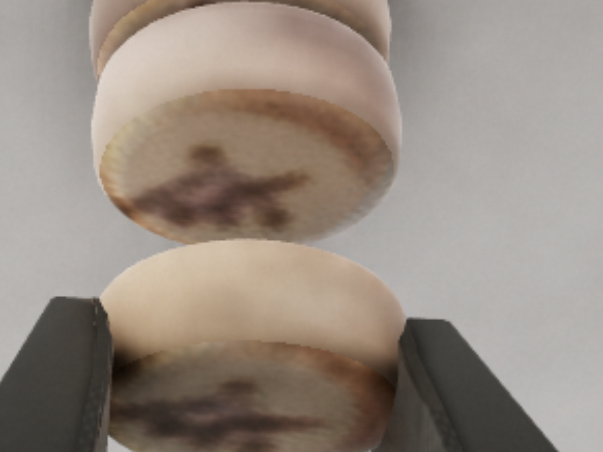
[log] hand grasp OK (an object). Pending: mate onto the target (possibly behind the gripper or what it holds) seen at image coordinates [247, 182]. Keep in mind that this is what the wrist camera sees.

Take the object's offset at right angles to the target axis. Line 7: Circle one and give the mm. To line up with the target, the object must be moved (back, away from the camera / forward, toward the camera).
Forward, toward the camera, 3.8 mm

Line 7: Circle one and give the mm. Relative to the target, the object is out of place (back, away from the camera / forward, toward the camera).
Back, away from the camera, 3.8 mm
